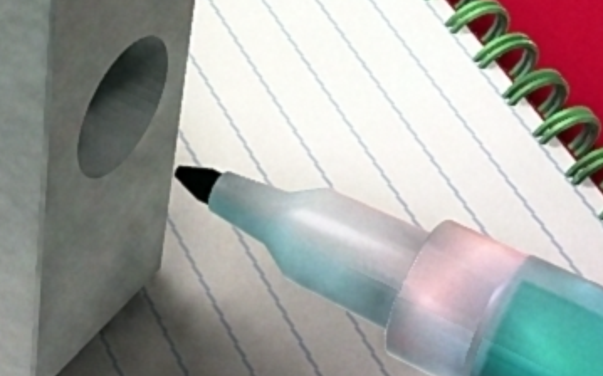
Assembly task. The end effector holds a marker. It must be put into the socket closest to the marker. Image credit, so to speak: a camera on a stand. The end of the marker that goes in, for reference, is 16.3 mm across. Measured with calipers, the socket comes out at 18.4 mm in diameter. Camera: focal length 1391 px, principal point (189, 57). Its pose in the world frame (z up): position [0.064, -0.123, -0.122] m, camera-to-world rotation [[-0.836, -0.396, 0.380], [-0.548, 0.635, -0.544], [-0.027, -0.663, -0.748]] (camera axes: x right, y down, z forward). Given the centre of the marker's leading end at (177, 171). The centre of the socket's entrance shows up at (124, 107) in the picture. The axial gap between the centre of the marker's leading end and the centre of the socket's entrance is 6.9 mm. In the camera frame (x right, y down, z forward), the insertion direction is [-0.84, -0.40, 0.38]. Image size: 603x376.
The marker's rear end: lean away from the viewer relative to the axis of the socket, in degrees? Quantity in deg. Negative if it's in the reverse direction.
-2
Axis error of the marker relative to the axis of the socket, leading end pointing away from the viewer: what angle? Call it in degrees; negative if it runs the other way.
2
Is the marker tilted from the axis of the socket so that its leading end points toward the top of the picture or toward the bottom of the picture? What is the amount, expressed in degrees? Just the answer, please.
Down, 1°
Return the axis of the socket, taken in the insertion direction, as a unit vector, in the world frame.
[1.00, 0.00, 0.00]
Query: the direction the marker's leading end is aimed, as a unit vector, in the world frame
[1.00, 0.00, -0.05]
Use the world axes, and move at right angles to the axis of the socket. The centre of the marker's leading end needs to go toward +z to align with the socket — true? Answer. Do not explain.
Yes
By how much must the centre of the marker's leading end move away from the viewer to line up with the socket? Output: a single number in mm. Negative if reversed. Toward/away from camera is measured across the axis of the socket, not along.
-7.1
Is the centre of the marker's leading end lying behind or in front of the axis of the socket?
Behind
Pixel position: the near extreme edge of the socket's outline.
(94, 91)
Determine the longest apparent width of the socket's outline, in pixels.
156 px
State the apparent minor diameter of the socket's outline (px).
63 px
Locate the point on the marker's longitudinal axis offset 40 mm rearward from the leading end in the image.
(484, 318)
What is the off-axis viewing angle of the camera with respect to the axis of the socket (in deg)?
66°
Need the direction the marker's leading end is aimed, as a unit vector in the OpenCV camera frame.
[-0.83, -0.36, 0.42]
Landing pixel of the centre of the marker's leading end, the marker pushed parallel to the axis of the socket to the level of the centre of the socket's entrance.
(130, 147)
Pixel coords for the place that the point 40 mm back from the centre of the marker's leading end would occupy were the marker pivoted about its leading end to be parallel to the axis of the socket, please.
(482, 327)
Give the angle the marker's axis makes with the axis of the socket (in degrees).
3°
